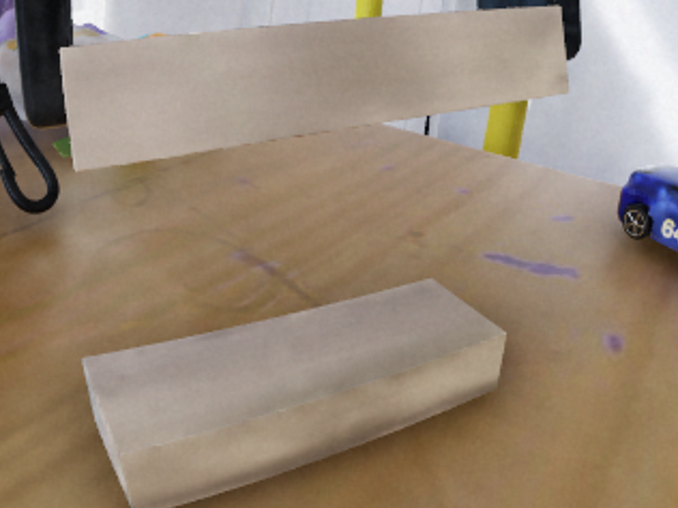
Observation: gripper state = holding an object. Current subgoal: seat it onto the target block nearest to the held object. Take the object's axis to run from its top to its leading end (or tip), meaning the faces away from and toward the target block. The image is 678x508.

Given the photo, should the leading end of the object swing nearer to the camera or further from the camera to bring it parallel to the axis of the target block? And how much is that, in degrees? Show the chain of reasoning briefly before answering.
If it were straight, the object would be seen about 73° from end-on
It's seen about 85° from end-on
Its top leans 85 - 73 = 12° further from the camera, so its leading end points nearer to the camera
Answer: further, 12°
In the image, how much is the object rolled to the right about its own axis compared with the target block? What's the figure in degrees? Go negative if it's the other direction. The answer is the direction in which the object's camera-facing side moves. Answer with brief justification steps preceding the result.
Across its leading end, its midline runs from [76, 163] to [525, 93]
Matched to the target block, that would run from [77, 166] to [508, 94]
So it's rolled about 7° to the left
Answer: -7
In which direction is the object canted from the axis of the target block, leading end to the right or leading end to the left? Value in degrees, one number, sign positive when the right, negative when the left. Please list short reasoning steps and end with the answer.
Leading end at [326, 124]
10 mm back along its center line: [319, 57]
If it were straight, that would be at [332, 59]
The difference has a component of 13.6 px to the left
At about 6.68 px/mm, that's 13.6 / 6.68 = 2.0 mm
Its top leans asin(2.0 / 10) = 12° that way, so its leading end points to the right
Answer: 12
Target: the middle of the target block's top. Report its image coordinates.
[305, 352]
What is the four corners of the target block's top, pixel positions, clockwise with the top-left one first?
[79, 356], [432, 276], [510, 332], [117, 456]
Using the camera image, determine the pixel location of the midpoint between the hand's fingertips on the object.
[326, 136]
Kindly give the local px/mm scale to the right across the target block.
5.7
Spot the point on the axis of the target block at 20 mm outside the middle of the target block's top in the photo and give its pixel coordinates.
[307, 253]
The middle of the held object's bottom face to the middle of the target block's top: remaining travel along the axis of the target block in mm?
42.3 mm
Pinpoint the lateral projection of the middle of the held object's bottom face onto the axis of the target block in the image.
[314, 122]
